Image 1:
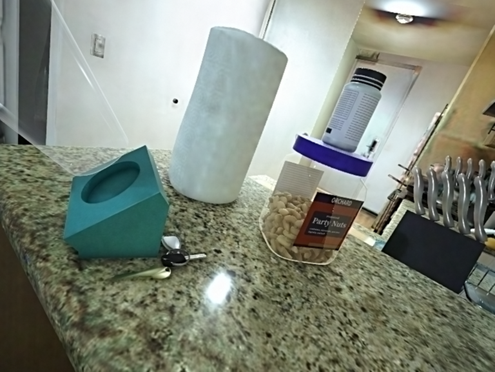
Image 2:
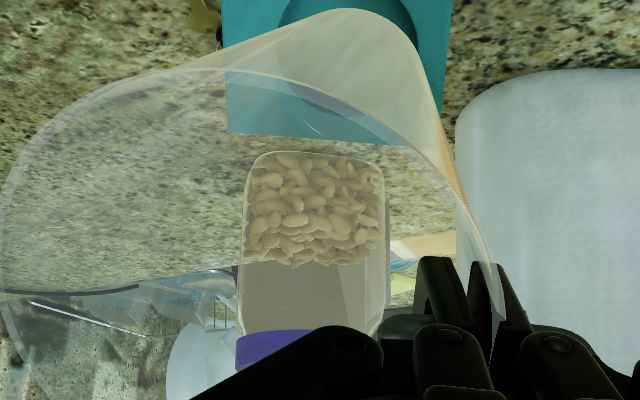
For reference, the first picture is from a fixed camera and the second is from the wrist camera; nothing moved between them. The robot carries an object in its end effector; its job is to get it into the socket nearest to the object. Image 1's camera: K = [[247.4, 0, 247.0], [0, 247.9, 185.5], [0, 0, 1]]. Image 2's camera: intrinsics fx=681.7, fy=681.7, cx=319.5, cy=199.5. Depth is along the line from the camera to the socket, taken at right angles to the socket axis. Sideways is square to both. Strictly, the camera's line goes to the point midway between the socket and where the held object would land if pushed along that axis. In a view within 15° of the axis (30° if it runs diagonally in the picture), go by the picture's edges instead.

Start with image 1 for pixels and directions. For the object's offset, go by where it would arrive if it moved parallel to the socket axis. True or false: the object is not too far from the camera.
False
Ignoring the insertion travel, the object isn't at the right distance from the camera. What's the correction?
Bring it closer to the camera.
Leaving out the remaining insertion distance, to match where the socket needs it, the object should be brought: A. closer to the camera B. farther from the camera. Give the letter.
A
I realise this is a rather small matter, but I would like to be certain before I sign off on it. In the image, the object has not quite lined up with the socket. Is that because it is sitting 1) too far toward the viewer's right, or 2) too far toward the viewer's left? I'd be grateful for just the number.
1
